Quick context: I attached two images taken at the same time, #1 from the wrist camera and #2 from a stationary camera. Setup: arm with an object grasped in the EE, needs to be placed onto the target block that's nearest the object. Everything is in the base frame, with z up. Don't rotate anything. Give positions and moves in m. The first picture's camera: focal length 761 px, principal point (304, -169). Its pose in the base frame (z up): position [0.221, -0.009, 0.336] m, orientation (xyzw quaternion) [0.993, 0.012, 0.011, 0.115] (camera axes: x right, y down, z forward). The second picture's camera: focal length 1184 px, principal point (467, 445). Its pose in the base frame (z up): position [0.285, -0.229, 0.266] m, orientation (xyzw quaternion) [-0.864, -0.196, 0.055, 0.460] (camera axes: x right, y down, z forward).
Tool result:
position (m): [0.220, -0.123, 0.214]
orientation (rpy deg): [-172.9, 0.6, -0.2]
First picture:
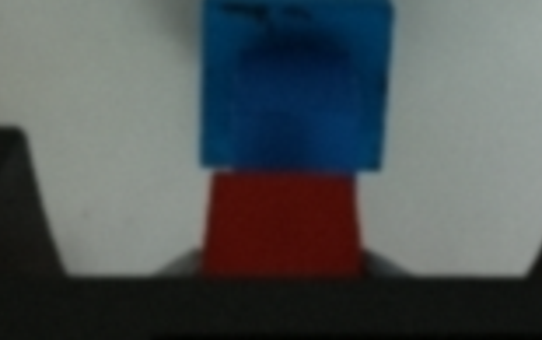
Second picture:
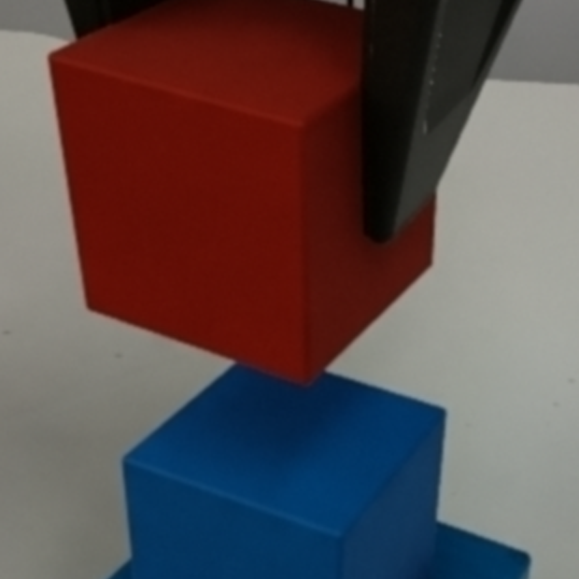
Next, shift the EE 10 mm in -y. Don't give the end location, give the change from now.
[0.000, -0.010, 0.000]
